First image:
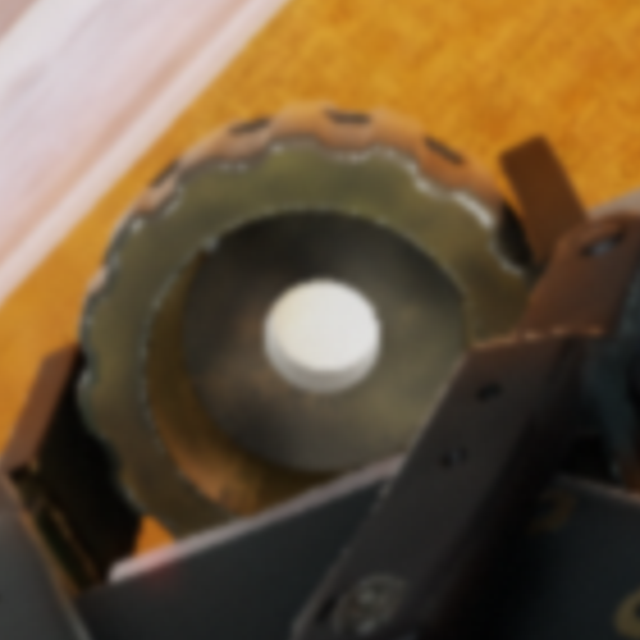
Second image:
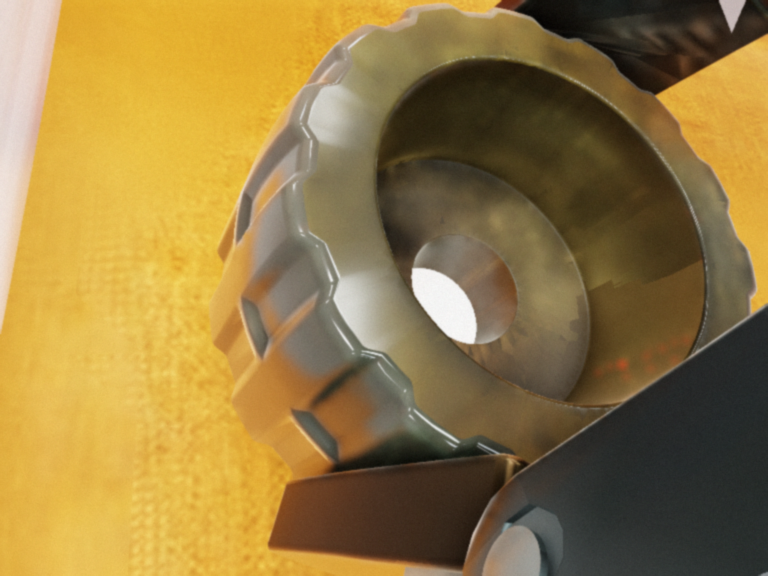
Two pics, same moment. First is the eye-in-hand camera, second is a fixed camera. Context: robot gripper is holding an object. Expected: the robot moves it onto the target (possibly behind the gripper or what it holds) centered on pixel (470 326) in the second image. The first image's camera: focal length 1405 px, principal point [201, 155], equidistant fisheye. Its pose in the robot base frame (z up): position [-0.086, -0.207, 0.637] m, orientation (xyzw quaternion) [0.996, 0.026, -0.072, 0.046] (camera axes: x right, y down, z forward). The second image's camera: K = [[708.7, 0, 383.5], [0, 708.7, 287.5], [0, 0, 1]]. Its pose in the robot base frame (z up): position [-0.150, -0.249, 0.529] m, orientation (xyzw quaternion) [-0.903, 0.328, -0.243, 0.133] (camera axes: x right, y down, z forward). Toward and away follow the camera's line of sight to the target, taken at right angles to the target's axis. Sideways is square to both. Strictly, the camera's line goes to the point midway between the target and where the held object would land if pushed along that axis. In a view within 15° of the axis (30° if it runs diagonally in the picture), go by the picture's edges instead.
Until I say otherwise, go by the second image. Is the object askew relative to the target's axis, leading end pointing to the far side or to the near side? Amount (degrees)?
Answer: Near side, 0.6 degrees
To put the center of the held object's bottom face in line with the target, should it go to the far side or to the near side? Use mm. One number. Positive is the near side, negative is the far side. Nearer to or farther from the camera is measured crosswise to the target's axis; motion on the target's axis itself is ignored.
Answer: -7.4
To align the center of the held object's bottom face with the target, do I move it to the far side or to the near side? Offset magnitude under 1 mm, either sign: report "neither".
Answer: Far side
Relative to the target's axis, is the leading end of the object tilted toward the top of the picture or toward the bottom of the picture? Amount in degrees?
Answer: Up, 1.7 degrees
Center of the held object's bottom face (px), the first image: [326, 317]
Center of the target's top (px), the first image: [376, 350]
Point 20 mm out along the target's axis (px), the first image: [372, 385]
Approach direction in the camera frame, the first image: [0.15, -0.09, 0.99]
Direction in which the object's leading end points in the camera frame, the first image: [0.14, -0.12, 0.98]
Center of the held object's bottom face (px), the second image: [426, 319]
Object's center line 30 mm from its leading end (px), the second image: [546, 222]
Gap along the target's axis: 3.3 mm
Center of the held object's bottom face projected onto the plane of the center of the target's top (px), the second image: [417, 327]
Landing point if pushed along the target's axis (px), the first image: [328, 312]
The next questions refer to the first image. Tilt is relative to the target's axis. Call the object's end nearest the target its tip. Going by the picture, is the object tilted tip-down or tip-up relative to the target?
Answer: tip-up
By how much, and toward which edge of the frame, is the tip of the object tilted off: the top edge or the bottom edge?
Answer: 1.7° toward the top edge
